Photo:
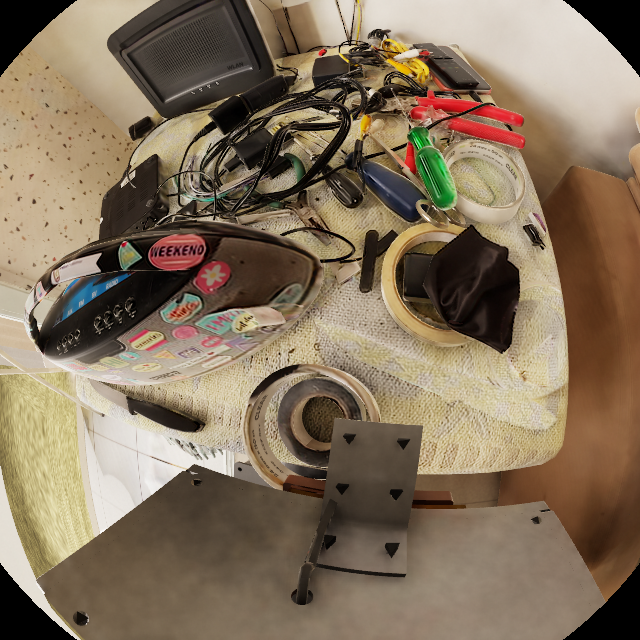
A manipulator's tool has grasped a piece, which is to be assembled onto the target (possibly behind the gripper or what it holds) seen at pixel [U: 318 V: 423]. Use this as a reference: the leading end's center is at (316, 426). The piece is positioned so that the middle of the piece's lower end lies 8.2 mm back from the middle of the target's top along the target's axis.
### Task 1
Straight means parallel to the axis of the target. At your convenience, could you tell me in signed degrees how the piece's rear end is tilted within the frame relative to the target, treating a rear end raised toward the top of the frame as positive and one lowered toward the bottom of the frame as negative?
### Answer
+3°
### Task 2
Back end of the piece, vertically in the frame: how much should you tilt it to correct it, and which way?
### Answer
3°, down
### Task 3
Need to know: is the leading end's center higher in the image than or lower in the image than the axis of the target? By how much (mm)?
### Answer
Lower, 0.8 mm
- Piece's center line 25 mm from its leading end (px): (308, 431)
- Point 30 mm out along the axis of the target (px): (308, 431)
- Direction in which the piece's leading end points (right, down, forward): [0.21, 0.24, 0.95]
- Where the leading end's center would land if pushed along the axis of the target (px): (319, 424)
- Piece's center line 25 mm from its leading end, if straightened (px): (307, 433)
